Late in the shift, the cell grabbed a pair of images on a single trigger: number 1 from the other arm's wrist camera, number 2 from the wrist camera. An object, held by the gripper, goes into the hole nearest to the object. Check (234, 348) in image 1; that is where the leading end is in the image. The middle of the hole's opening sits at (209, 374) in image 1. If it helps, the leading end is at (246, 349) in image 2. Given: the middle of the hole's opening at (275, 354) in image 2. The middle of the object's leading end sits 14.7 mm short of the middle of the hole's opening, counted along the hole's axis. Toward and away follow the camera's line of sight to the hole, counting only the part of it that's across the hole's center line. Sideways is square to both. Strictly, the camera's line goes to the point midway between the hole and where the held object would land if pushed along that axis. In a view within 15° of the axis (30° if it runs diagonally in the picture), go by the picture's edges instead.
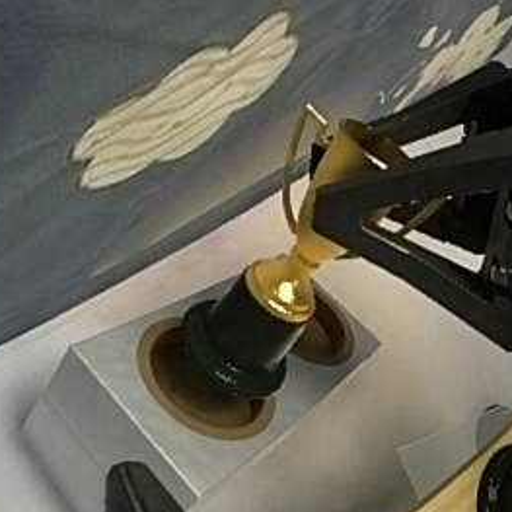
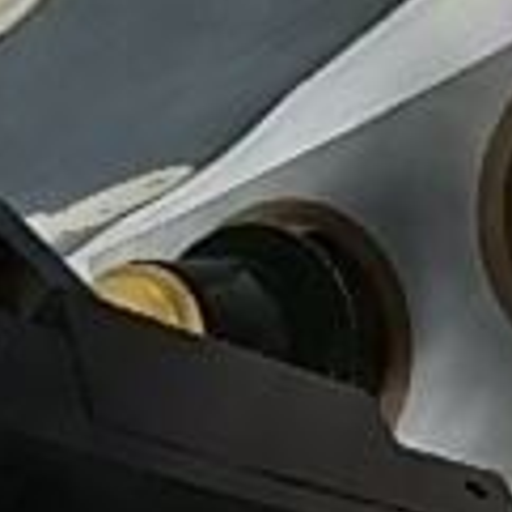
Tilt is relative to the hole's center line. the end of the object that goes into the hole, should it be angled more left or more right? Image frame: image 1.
right
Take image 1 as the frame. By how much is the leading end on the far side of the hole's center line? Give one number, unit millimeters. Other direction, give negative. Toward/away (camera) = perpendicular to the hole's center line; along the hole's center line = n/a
4
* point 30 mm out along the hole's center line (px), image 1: (247, 323)
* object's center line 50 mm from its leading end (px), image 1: (307, 253)
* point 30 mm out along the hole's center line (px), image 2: (176, 349)
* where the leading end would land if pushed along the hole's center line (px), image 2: (292, 351)
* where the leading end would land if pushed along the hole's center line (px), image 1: (216, 372)
